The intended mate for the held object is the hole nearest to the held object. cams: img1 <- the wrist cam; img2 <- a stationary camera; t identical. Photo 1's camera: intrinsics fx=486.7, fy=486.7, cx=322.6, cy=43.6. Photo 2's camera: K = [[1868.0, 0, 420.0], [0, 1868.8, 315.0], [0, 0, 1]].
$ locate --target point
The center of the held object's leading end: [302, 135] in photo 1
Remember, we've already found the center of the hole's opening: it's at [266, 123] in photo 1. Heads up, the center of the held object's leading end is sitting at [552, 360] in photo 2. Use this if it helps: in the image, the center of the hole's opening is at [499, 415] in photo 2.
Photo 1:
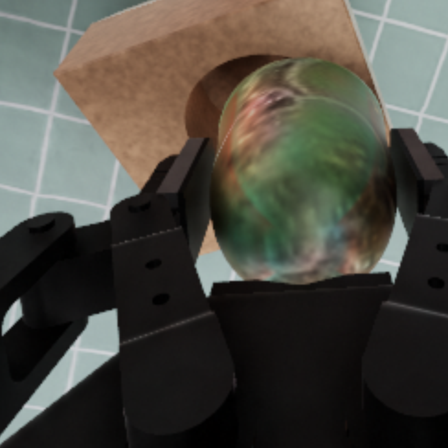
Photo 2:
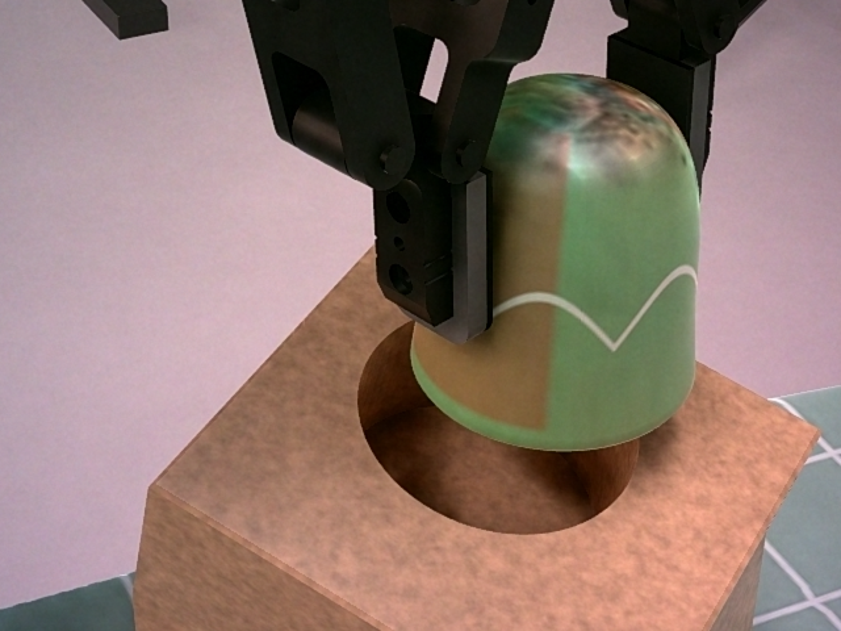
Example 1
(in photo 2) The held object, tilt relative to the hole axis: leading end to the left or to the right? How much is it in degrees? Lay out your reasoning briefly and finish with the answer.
Leading end at [552, 360]
50 mm back along its center line: [567, 160]
If it were straight, that would be at [615, 193]
The difference has a component of 56.5 px to the left
At about 5.13 px/mm, that's 56.5 / 5.13 = 11.0 mm
Its back end leans asin(11.0 / 50) = 13° that way, so its leading end points to the right
So: 13 deg right

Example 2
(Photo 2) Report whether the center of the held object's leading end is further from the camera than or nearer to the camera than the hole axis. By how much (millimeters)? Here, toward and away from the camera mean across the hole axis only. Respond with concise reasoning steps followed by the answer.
Photo 2: leading end at [552, 360], hole at [499, 415]
Photo 1: leading end at [302, 135], hole at [266, 123]
Let g be the gap along the axis, d the offset away from photo 2's camera, and s the offset to the right in photo 2
s ≈ 6.4 mm
In photo 2 it looks 14.9 mm out along the axis: 0.66 g + 0.75 d - 0.01 s = 14.9
In photo 1 it looks 3.8 mm out along the axis: 0.62 g - 0.48 d + 0.62 s = 3.8
Solving: g = 9.0 mm, d = 12.0 mm
So: 12.0 mm further

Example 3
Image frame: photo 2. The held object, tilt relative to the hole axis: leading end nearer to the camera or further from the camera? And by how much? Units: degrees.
7 deg nearer
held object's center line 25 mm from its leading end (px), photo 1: [303, 169]
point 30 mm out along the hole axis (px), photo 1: [262, 180]
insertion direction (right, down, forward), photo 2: [-0.19, 0.66, 0.72]
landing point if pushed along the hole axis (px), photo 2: [542, 386]
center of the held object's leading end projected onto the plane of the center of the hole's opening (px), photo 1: [302, 120]

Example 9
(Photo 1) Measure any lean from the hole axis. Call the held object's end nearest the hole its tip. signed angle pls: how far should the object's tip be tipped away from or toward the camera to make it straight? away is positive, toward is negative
-15°

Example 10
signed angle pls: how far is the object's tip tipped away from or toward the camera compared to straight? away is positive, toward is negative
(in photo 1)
+15°
